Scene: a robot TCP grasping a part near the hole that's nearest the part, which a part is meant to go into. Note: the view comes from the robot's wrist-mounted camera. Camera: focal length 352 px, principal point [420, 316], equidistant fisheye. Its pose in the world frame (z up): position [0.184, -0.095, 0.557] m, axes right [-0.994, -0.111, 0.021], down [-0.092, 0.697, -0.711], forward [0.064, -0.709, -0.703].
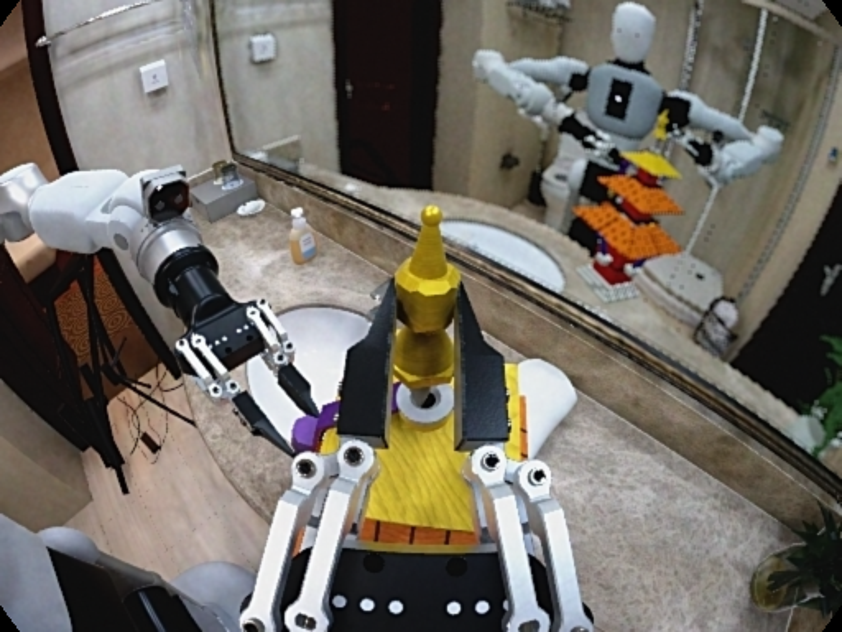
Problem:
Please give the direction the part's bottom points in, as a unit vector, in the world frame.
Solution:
[0.02, 0.07, -1.00]

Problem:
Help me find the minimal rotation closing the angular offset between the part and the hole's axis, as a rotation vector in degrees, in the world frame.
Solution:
[-4, 1, 0]

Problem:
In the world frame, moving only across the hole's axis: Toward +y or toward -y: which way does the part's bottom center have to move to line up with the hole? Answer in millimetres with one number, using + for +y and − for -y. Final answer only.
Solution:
-4.8

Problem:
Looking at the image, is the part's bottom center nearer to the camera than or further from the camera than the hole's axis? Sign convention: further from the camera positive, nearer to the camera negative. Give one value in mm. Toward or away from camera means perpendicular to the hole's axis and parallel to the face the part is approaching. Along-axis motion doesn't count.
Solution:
-4.6

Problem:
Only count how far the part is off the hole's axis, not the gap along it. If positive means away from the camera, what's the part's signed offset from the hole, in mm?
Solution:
-4.6 mm

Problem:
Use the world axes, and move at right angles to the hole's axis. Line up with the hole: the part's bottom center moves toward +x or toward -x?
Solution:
-x

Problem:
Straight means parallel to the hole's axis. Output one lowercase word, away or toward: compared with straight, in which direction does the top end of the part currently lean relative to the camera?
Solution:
away

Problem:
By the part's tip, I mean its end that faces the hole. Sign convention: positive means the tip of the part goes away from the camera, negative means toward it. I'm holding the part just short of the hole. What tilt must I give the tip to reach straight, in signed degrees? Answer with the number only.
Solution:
4

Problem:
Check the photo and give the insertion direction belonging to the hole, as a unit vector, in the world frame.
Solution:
[0.00, 0.00, -1.00]

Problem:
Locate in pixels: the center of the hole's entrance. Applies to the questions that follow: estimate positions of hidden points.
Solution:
[425, 396]

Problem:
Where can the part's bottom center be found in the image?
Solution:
[419, 403]

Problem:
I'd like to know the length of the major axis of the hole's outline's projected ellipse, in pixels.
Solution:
29 px

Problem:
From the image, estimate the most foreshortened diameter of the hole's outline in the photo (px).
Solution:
24 px

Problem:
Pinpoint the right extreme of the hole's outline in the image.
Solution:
[440, 397]

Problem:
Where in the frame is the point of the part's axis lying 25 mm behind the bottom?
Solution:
[421, 371]

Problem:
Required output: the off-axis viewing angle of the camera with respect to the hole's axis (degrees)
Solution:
32°

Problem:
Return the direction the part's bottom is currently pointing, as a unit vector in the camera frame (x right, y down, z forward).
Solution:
[-0.04, 0.76, 0.65]

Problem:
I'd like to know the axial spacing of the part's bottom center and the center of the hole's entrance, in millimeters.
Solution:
0.7 mm

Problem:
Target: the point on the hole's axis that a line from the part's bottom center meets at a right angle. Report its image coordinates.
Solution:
[425, 396]

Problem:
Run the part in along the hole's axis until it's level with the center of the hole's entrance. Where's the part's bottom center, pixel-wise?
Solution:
[419, 404]

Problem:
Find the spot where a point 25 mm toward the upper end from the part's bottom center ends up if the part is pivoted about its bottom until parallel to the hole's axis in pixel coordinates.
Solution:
[419, 374]
